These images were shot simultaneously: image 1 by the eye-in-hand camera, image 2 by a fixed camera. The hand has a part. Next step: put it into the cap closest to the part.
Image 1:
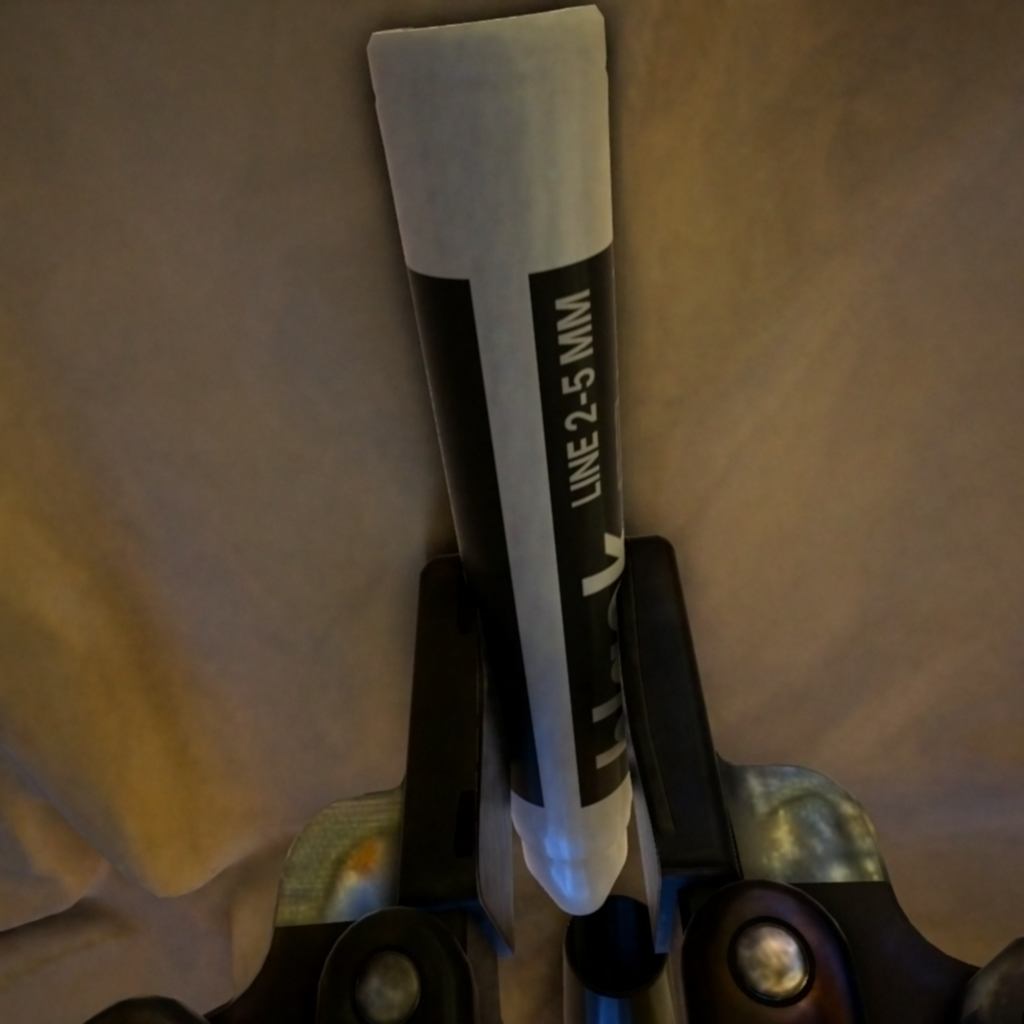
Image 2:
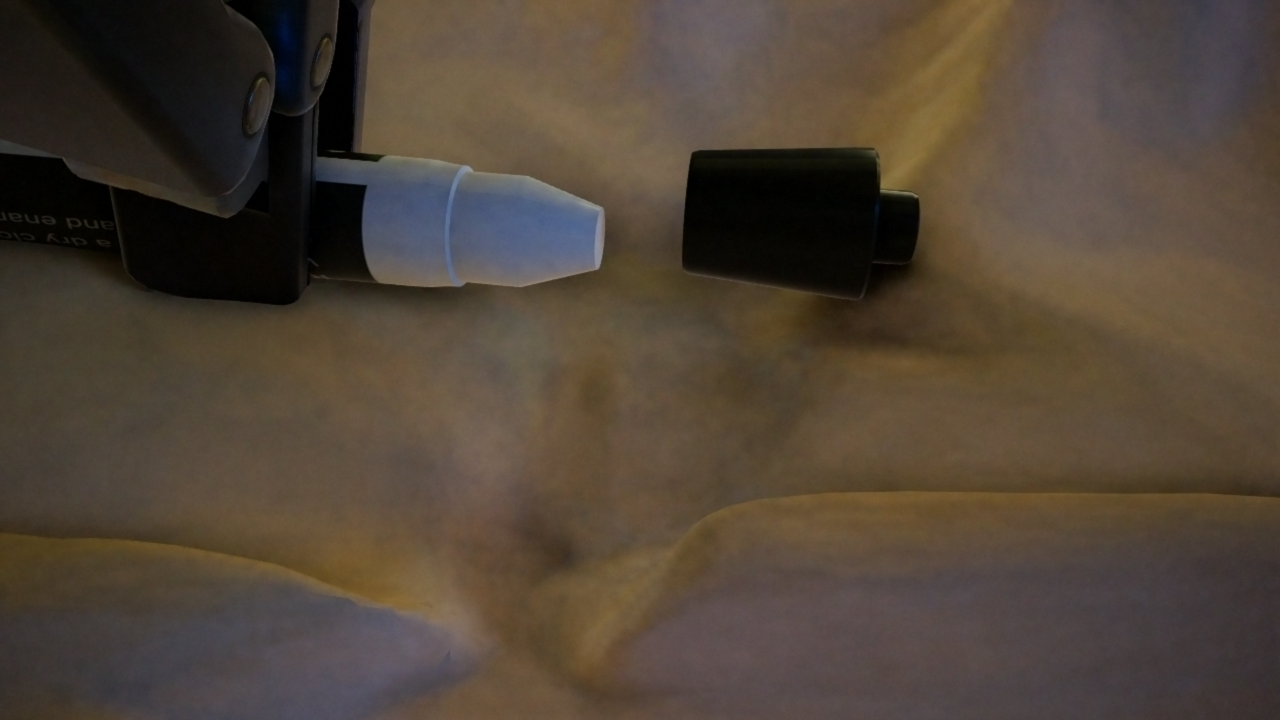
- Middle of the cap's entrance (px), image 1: [616, 941]
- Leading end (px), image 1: [579, 889]
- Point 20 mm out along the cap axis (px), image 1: [609, 858]
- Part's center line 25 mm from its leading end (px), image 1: [567, 773]
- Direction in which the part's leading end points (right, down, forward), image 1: [0.11, 0.84, 0.53]
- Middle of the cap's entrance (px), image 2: [688, 212]
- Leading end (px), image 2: [599, 238]
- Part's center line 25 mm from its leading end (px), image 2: [413, 222]
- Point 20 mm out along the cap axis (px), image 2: [537, 201]
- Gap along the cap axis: 11.0 mm
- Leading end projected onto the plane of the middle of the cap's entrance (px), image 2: [684, 244]
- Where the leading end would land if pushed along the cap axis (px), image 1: [585, 932]

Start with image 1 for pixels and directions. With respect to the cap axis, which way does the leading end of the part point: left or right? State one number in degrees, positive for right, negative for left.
0

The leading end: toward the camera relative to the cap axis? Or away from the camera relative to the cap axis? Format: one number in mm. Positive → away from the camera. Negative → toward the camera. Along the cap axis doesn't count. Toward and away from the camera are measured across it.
1.7

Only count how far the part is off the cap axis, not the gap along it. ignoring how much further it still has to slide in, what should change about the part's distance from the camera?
make it closer

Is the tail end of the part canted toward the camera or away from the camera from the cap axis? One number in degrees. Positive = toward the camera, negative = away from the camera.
1

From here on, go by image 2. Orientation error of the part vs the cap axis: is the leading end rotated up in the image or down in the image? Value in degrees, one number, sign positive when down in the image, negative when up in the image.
1
